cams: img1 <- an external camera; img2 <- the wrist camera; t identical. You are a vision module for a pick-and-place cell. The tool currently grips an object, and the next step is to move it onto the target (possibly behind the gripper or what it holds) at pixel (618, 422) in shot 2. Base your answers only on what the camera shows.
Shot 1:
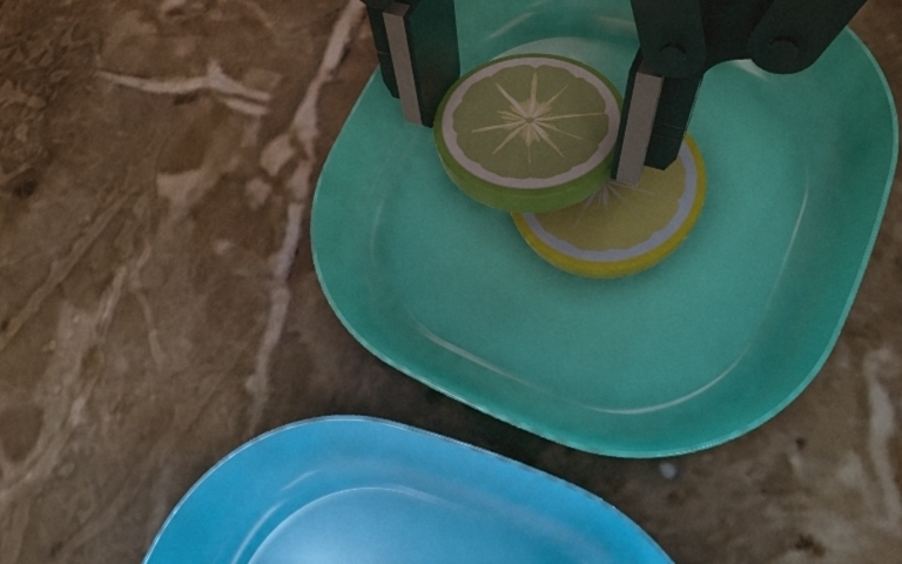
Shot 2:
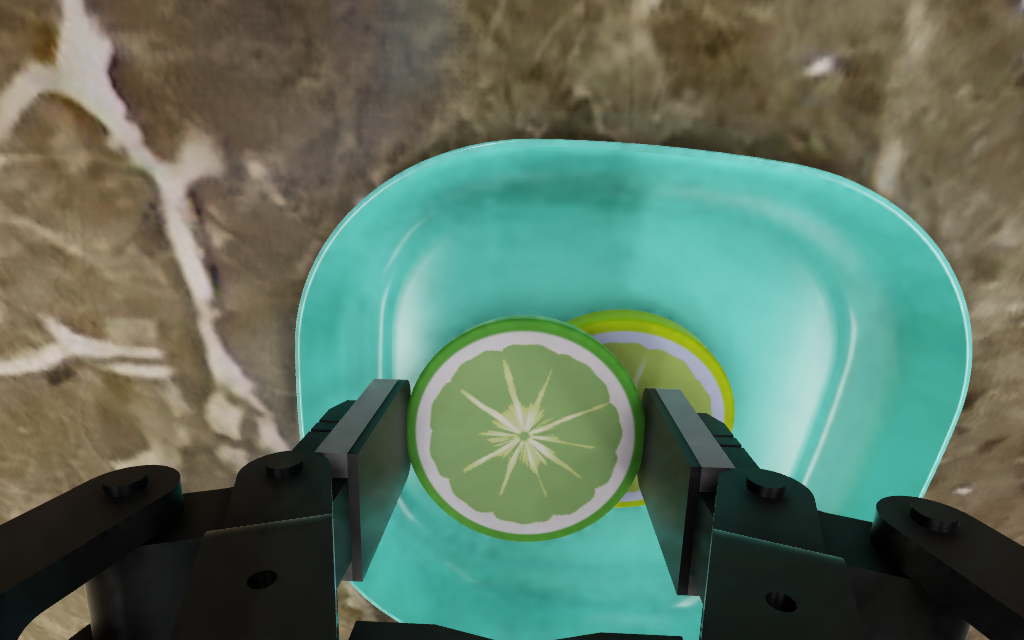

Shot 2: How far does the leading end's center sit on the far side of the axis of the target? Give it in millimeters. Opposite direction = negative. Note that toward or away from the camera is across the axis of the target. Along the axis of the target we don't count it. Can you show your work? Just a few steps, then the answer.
Shot 2: leading end at [525, 420], target at [618, 422]
Shot 1: leading end at [529, 141], target at [603, 179]
Let g be the gap along the axis, d the offset away from shot 2's camera, and s the offset to the right in shot 2
s ≈ -21.0 mm
In shot 2 it looks -2.9 mm out along the axis: 0.58 g + 0.81 d + 0.11 s = -2.9
In shot 1 it looks 10.4 mm out along the axis: 0.48 g - 0.86 d - 0.2 s = 10.4
Solving: g = 5.1 mm, d = -4.4 mm
=> -4.4

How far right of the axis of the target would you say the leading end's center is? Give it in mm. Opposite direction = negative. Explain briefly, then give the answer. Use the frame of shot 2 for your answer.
Leading end at [525, 420], target at [618, 422]
Gap along the axis ≈ 5.1 mm
Pushed straight on, it lands at [526, 407]
Its miss has a component of 91.8 px left
Scale that way ≈ 4.38 px/mm
Offset = 91.8 / 4.38 = 21.0 mm
=> -21.0

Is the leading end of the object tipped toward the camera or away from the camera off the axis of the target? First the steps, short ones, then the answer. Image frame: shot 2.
Leading end at [525, 420]
10 mm back along its center line: [523, 440]
If it were straight, that would be at [522, 448]
The difference has a component of 8.1 px toward the camera
At about 3.97 px/mm, that's 8.1 / 3.97 = 2.0 mm
Its back end leans asin(2.0 / 10) = 12° that way, so its leading end points away from the camera
=> away

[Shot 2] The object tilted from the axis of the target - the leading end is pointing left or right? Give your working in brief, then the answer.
Leading end at [525, 420]
10 mm back along its center line: [523, 440]
If it were straight, that would be at [522, 448]
The difference has a component of 1.9 px right
At about 4.84 px/mm, that's 1.9 / 4.84 = 0.4 mm
Its back end leans asin(0.4 / 10) = 2° that way, so its leading end points left
=> left
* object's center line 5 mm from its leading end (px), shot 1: [529, 128]
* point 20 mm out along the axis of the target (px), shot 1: [603, 138]
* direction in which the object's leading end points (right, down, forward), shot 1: [0.10, 0.52, 0.85]
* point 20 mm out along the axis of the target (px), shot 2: [627, 481]
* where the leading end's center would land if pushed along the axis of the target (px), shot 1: [531, 151]

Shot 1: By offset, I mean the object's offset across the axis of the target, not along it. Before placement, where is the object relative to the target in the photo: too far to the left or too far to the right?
It's too far to the left.

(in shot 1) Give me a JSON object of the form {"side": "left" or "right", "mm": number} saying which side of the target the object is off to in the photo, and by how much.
{"side": "left", "mm": 18.4}
